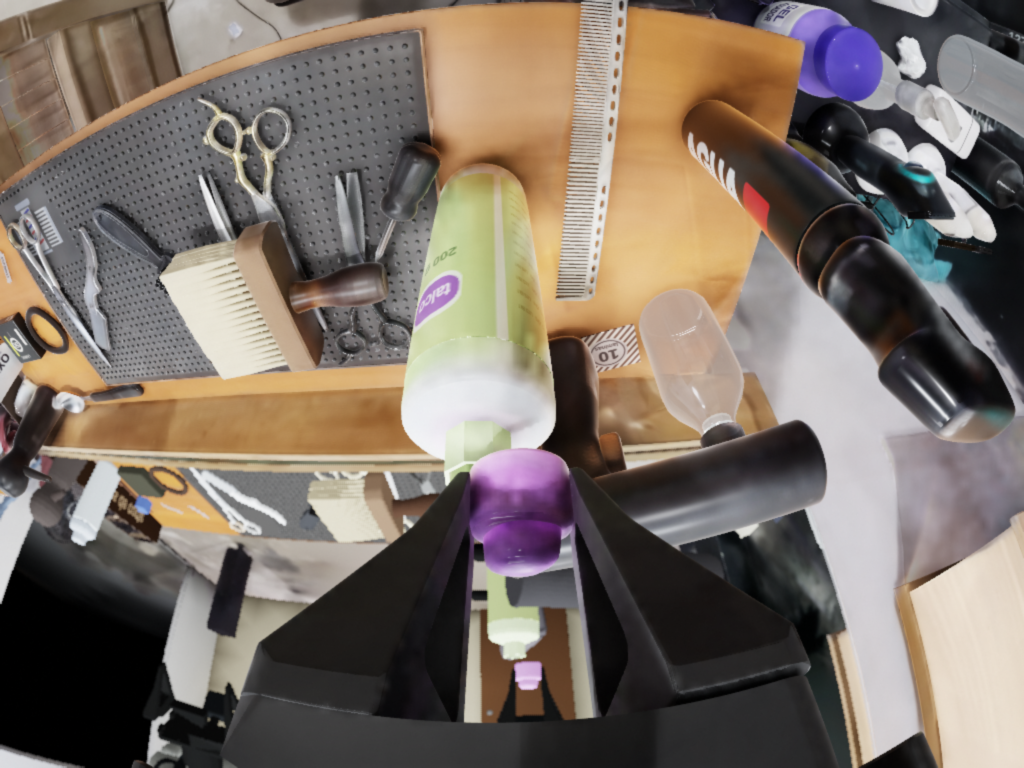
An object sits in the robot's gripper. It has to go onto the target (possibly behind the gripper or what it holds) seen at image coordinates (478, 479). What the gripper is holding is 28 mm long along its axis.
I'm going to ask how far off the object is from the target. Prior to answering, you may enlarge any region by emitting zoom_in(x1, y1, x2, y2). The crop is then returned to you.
zoom_in(360, 350, 670, 660)
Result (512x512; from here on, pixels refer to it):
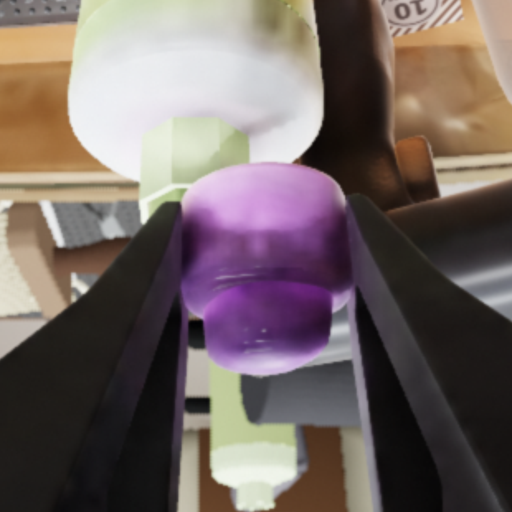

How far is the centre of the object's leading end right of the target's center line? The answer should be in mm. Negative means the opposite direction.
11.9

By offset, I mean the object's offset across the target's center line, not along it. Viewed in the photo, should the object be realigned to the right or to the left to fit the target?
Left

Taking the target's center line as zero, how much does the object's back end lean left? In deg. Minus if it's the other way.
0

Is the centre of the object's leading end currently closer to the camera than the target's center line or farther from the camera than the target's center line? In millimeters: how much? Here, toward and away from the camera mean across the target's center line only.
14.5 mm closer

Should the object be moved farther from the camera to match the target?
Yes

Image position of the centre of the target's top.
[195, 213]

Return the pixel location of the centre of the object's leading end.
[262, 202]

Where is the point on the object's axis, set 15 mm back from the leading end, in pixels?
[266, 285]

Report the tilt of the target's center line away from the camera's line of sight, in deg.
61

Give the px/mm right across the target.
5.3

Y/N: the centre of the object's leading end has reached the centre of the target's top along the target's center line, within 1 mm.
no

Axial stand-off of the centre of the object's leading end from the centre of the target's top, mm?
6.4 mm

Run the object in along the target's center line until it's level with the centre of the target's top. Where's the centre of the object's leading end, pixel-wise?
[260, 170]

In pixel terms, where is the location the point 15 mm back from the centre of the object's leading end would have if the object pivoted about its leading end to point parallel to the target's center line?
[267, 284]

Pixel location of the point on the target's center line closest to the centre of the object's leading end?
[195, 243]
